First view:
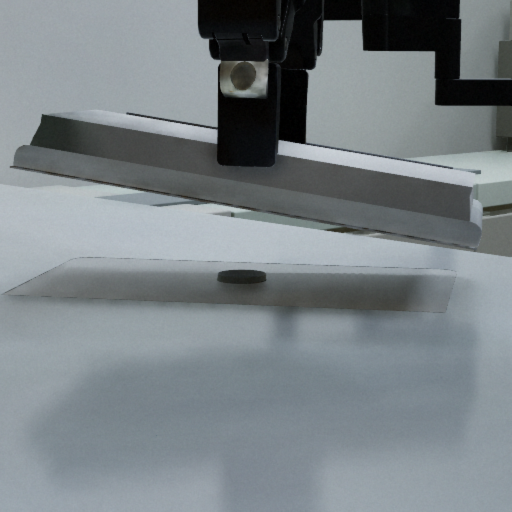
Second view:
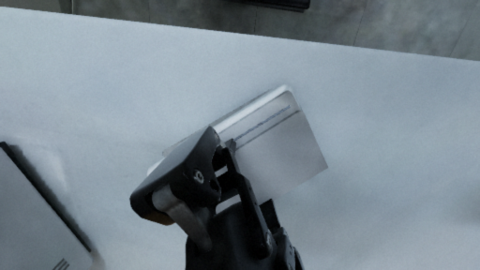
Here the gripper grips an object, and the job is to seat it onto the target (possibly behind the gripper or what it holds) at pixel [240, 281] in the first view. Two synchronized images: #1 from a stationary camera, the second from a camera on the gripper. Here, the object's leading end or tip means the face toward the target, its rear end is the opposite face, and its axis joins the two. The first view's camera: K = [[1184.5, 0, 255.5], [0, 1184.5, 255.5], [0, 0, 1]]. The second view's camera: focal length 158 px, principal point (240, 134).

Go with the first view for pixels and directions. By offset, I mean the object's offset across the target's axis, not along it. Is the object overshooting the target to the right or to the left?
right
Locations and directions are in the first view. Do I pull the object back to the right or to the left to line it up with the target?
left
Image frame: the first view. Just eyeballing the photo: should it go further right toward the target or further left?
It should go further left.
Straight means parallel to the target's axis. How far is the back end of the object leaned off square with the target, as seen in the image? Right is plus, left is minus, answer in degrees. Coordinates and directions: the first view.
9°
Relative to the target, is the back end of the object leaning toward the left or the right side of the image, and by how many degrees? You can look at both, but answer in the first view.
Toward the right side, 9 degrees
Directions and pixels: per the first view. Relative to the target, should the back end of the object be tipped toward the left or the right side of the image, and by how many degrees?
Toward the left side, 9 degrees
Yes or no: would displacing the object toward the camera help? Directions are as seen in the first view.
No
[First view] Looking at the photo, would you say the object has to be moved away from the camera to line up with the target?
Yes
